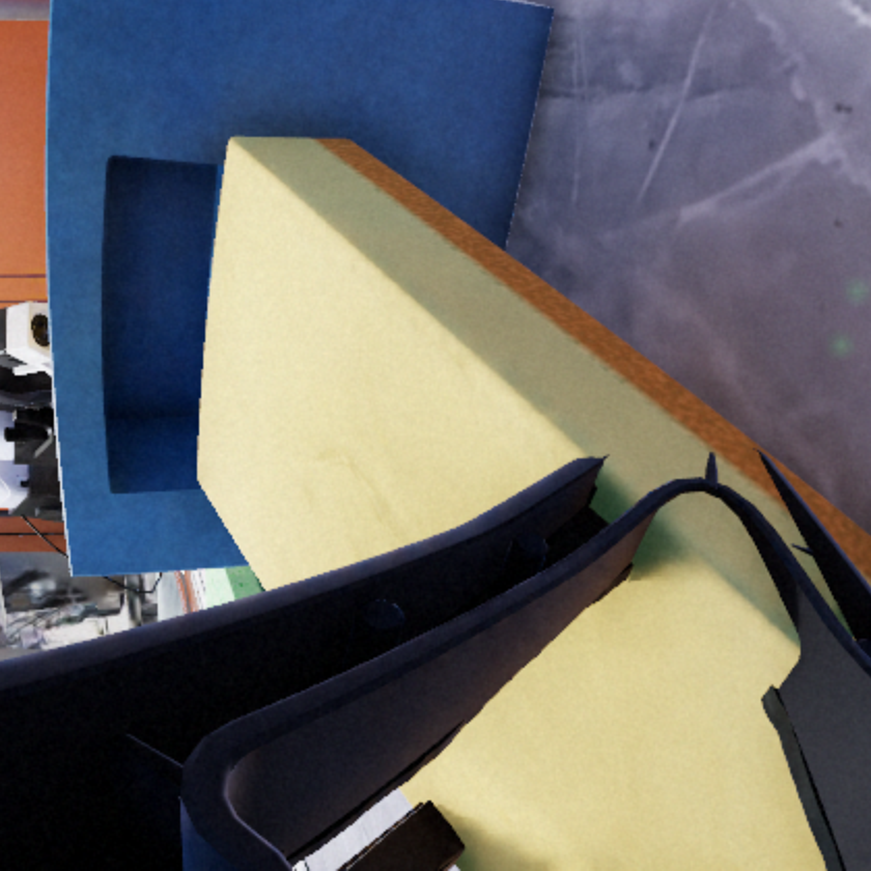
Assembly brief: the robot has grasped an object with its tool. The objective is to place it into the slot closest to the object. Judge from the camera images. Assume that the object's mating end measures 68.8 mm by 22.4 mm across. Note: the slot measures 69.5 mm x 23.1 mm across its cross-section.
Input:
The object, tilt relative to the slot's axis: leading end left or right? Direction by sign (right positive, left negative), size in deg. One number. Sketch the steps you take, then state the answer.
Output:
Leading end at (262, 320)
50 mm back along its center line: (431, 521)
If it were straight, that would be at (347, 517)
The difference has a component of 85.9 px right
At about 7.94 px/mm, that's 85.9 / 7.94 = 10.8 mm
Its back end leans asin(10.8 / 50) = 12° that way, so its leading end points left
Answer: -12
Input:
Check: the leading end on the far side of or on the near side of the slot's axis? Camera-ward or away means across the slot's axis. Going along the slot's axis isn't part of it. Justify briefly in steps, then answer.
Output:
Leading end at (262, 320), slot at (165, 343)
Gap along the axis ≈ 6.8 mm
Pushed straight in, it lands at (255, 302)
Its miss has a component of 15.2 px to the near side
Scale that way ≈ 4.86 px/mm
Offset = 15.2 / 4.86 = 3.1 mm
Answer: Near side
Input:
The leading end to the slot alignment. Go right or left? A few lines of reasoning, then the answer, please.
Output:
Leading end at (262, 320), slot at (165, 343)
Gap along the axis ≈ 6.8 mm
Pushed straight in, it lands at (255, 302)
Its miss has a component of 98.3 px right
Scale that way ≈ 5.57 px/mm
Offset = 98.3 / 5.57 = 17.6 mm
Answer: Left
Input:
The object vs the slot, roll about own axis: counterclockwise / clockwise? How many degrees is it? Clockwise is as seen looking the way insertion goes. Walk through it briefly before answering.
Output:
Across its leading end, its midline runs from (202, 330) to (319, 310)
Matched to the slot, that would run from (202, 330) to (319, 310)
So it's rolled about 0°
Answer: 0°
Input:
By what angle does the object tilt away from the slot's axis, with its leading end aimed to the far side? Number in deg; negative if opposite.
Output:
-9
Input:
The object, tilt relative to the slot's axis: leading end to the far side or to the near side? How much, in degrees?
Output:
9° to the near side
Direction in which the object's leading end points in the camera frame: [-0.51, -0.48, 0.71]
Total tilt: 15°
